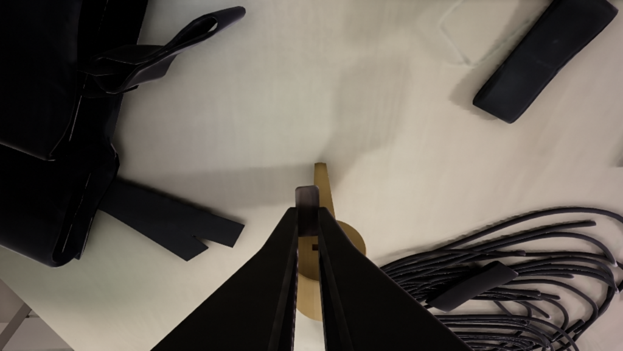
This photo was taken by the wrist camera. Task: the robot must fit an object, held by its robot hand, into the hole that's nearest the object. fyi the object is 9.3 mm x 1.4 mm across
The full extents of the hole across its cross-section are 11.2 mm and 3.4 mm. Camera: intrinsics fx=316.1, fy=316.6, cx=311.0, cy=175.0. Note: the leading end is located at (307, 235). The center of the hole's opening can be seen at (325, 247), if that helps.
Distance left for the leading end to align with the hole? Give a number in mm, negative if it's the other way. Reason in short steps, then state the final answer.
Leading end at (307, 235), hole at (325, 247)
Gap along the axis ≈ 13.0 mm
Pushed straight in, it lands at (308, 257)
Its miss has a component of 17.1 px left
Scale that way ≈ 2.45 px/mm
Offset = 17.1 / 2.45 = 7.0 mm
So: -7.0

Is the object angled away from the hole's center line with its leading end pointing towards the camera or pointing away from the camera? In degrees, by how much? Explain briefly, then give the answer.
If it were straight, the object would be seen about 42° from end-on
It's seen about 58° from end-on
Its tail end leans 58 - 42 = 16° away from the camera, so its leading end points towards the camera
So: 16° towards

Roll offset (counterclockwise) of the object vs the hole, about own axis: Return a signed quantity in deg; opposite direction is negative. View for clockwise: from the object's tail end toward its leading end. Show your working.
Across its leading end, its midline runs from (295, 236) to (320, 234)
Matched to the hole, that would run from (295, 235) to (320, 235)
So it's rolled about 2° counterclockwise
So: 2

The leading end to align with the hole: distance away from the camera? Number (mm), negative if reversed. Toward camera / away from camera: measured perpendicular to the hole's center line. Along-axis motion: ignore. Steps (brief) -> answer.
Leading end at (307, 235), hole at (325, 247)
Gap along the axis ≈ 13.0 mm
Pushed straight in, it lands at (308, 257)
Its miss has a component of 10.3 px towards the camera
Scale that way ≈ 1.96 px/mm
Offset = 10.3 / 1.96 = 5.3 mm
So: 5.3

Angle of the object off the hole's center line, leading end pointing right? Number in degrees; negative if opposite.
1
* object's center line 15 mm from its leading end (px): (306, 199)
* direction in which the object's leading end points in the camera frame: [0.03, 0.93, 0.36]
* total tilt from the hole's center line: 17°
